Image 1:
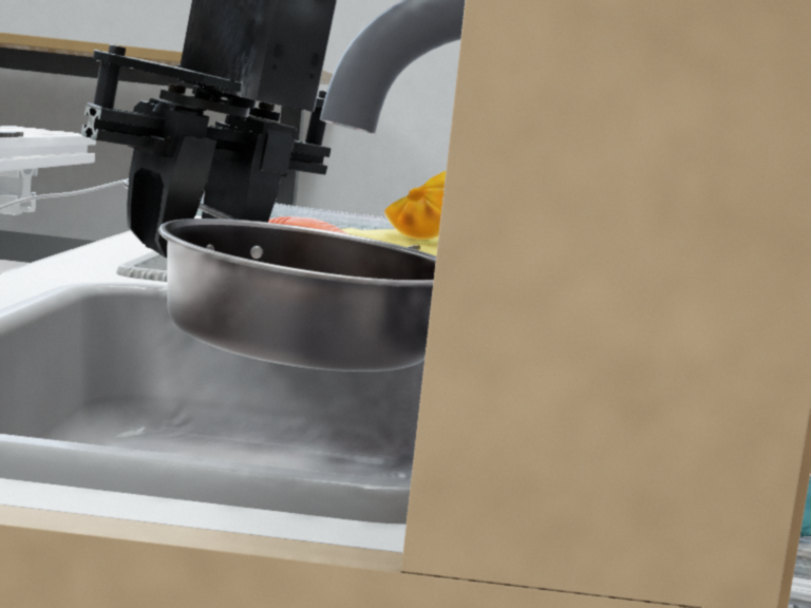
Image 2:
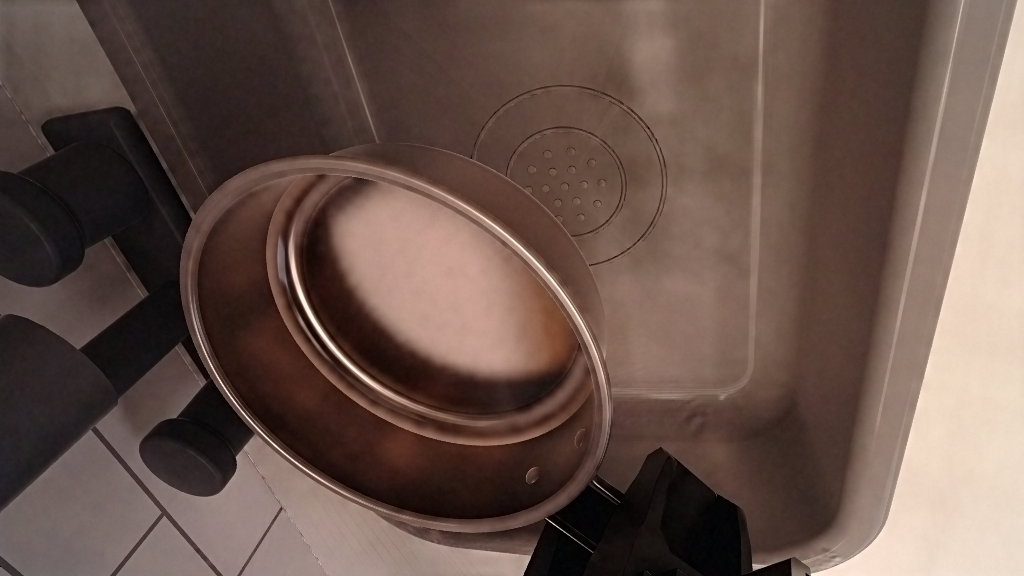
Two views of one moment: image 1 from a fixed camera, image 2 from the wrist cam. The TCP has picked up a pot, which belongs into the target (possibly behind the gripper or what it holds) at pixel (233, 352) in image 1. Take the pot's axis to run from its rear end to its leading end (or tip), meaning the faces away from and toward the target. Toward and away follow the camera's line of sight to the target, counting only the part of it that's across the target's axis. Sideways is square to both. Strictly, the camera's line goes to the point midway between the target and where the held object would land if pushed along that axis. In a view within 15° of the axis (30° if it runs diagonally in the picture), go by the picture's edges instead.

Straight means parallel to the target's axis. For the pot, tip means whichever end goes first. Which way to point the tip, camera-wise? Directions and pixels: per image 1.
Toward the camera.

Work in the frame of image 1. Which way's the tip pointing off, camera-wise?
Away from the camera.

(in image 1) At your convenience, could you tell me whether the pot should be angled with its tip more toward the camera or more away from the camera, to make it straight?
Toward

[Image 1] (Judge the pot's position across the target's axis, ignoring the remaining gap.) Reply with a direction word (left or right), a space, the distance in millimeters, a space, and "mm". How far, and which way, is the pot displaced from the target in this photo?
right 21.1 mm

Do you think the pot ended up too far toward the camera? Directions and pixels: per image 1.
Yes

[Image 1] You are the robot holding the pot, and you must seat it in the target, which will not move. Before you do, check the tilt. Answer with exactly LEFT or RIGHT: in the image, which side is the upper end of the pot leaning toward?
RIGHT
